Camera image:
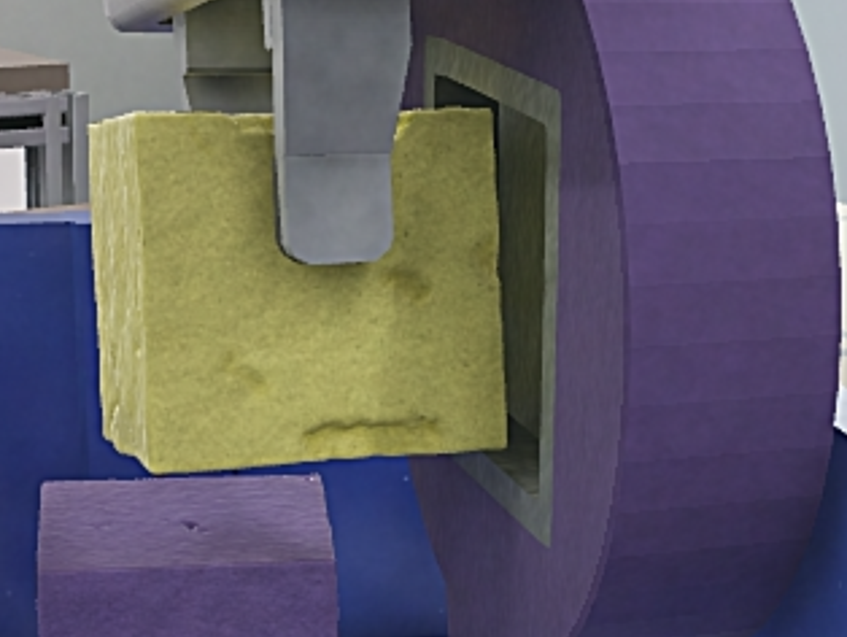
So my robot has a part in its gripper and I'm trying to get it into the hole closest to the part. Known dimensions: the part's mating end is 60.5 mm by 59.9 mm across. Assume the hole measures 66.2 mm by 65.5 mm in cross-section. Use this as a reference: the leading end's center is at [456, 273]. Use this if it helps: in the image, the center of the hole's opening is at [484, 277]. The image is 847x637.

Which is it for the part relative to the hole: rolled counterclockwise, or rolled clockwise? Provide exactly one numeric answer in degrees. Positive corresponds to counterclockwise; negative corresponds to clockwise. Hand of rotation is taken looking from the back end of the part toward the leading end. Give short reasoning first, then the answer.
Across its leading end, its midline runs from [449, 110] to [462, 433]
Matched to the hole, that would run from [458, 112] to [454, 428]
So it's rolled about 10° counterclockwise
Answer: 10
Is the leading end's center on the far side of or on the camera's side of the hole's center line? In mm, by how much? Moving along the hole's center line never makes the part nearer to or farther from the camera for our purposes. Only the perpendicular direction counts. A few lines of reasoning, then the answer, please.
Leading end at [456, 273], hole at [484, 277]
Gap along the axis ≈ 1.4 mm
Pushed straight in, it lands at [463, 273]
Its miss has a component of 20.9 px away from the camera
Scale that way ≈ 1.6 px/mm
Offset = 20.9 / 1.6 = 13.1 mm
Answer: 13.1 mm to the far side
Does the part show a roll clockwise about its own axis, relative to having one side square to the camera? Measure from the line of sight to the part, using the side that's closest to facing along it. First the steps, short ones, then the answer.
Across its leading end, its midline runs from [449, 110] to [462, 433]
Square to the camera, that would run from [447, 110] to [464, 434]
So it's rolled about 3° clockwise
Answer: yes
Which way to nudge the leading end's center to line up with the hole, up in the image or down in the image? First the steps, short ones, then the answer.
Leading end at [456, 273], hole at [484, 277]
Gap along the axis ≈ 1.4 mm
Pushed straight in, it lands at [463, 273]
Its miss has a component of 5.9 px up in the image
Scale that way ≈ 5.47 px/mm
Offset = 5.9 / 5.47 = 1.1 mm
Answer: down
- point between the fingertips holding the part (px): [291, 264]
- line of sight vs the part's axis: 74°
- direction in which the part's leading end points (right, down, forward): [0.93, -0.07, 0.36]
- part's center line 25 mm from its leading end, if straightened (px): [324, 280]
